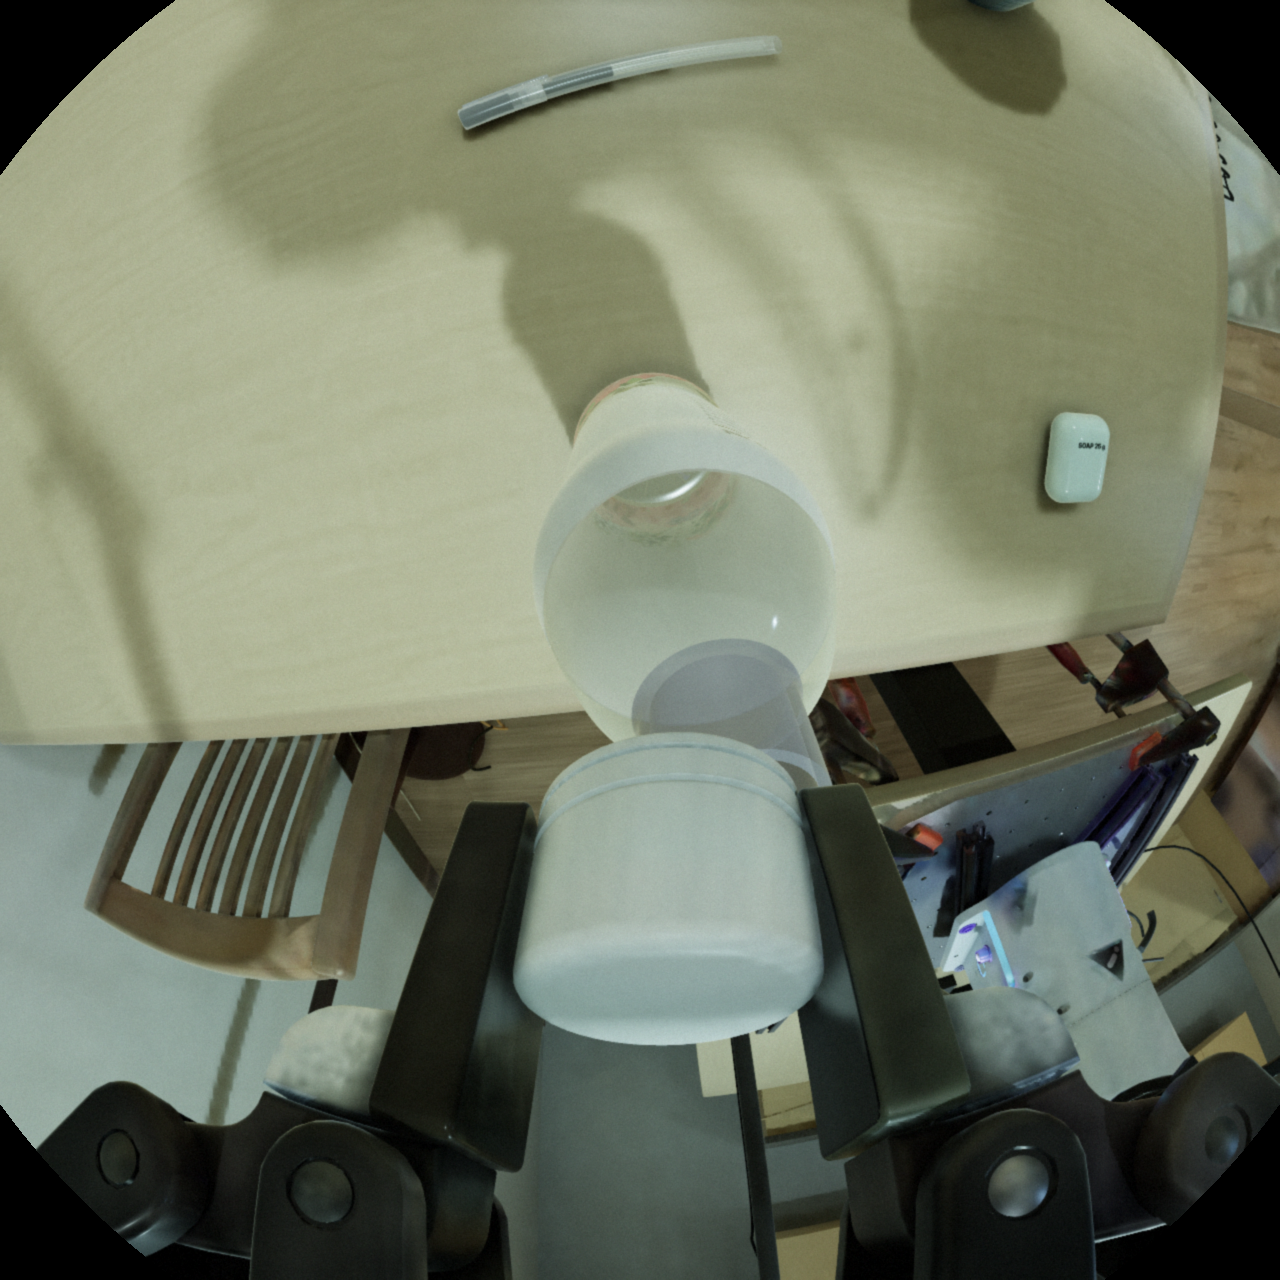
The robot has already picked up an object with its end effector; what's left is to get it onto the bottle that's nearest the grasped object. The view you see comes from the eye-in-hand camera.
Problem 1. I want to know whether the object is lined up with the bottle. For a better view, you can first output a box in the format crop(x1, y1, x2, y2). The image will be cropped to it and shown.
crop(350, 550, 870, 1070)
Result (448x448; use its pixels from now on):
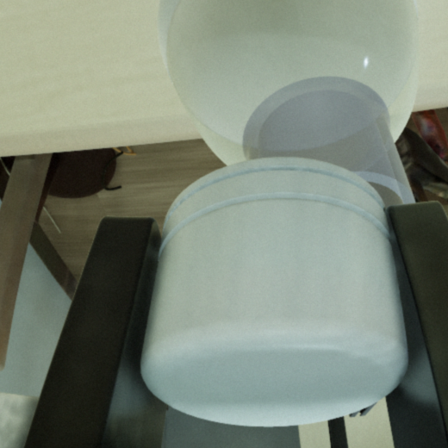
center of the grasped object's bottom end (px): (275, 237)
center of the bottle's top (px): (335, 231)
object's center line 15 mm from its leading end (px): (278, 330)
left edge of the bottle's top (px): (251, 244)
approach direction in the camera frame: [-0.04, -0.55, 0.84]
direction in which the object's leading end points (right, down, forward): [0.02, -0.51, 0.86]
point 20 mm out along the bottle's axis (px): (360, 354)
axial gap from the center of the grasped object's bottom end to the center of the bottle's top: 0.0018 m
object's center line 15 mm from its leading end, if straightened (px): (285, 332)
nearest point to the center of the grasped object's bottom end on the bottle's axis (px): (337, 240)
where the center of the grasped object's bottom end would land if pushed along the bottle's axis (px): (274, 227)
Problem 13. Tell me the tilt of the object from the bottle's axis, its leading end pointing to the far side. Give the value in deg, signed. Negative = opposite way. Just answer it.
2.8
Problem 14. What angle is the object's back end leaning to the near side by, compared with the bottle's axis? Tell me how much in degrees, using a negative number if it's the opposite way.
2.8
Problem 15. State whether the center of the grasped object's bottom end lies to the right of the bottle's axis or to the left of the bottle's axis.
left
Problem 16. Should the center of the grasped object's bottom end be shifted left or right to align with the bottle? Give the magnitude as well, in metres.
right, 0.0086 m
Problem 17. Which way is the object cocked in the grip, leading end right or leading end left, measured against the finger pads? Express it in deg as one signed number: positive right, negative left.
-0.1
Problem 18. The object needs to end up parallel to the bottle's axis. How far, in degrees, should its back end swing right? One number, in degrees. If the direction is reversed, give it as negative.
2.6
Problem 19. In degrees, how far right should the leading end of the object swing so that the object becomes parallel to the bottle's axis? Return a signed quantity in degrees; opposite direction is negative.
-2.6
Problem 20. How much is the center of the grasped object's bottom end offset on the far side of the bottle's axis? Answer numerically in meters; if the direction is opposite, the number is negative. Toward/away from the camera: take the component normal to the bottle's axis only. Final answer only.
-0.0033
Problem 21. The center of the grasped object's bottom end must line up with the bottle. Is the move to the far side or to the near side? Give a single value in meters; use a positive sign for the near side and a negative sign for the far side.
-0.0033
